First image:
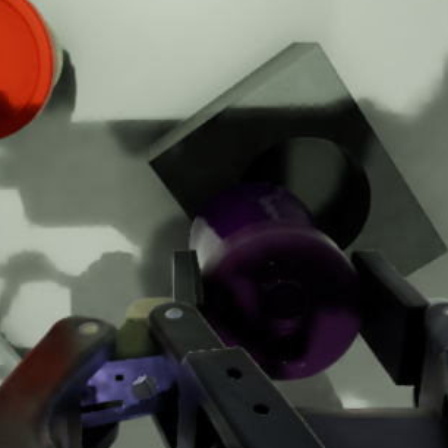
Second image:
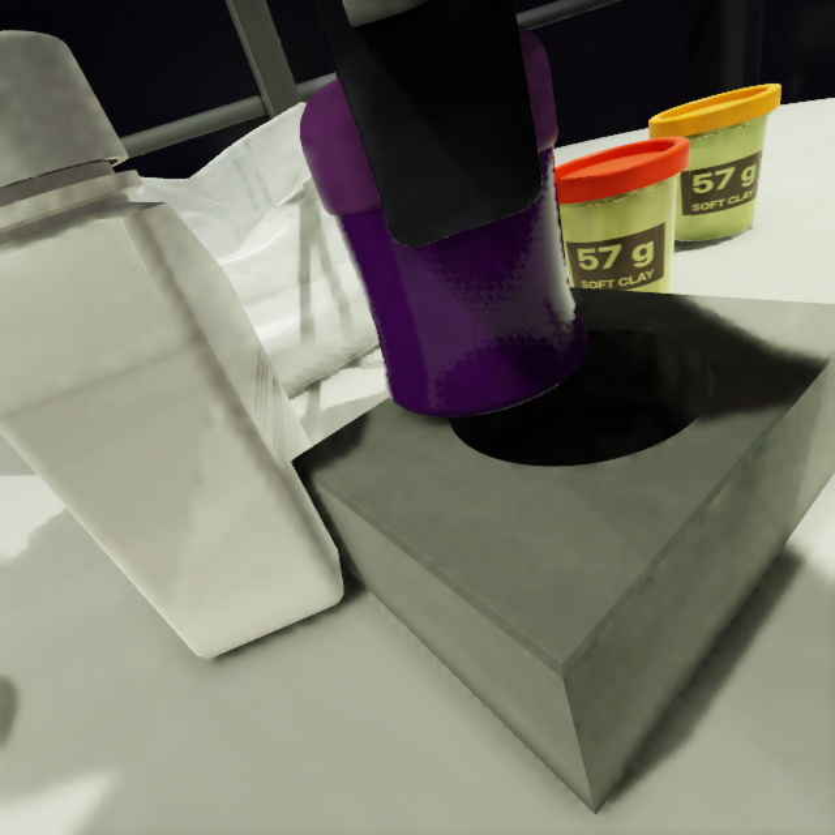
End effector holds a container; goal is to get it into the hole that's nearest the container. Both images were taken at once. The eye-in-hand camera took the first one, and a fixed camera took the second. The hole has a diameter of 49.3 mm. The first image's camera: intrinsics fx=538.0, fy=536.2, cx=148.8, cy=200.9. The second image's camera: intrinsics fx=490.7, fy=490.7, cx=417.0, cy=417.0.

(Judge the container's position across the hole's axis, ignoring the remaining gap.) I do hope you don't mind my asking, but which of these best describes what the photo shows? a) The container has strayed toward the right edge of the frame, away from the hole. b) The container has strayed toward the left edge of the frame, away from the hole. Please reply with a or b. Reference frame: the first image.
b
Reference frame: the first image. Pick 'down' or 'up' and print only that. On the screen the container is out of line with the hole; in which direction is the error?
down
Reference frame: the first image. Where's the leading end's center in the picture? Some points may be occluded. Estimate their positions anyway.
[252, 241]
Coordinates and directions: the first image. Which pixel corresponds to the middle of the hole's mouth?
[302, 204]
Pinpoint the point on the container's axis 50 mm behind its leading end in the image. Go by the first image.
[279, 304]
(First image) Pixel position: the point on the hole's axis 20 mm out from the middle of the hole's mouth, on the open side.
[317, 221]
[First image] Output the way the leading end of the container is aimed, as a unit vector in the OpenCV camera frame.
[0.03, -0.28, 0.96]
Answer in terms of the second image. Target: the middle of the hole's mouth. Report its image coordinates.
[568, 385]
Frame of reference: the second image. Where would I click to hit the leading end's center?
[483, 362]
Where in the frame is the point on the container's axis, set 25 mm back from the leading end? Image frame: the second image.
[457, 255]
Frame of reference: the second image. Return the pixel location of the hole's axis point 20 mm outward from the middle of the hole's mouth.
[554, 290]
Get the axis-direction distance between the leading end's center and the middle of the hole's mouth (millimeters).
1.5 mm
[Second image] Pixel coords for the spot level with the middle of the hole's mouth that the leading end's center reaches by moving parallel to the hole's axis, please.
[484, 368]
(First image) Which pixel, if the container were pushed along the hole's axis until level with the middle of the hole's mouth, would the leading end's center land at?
[251, 240]
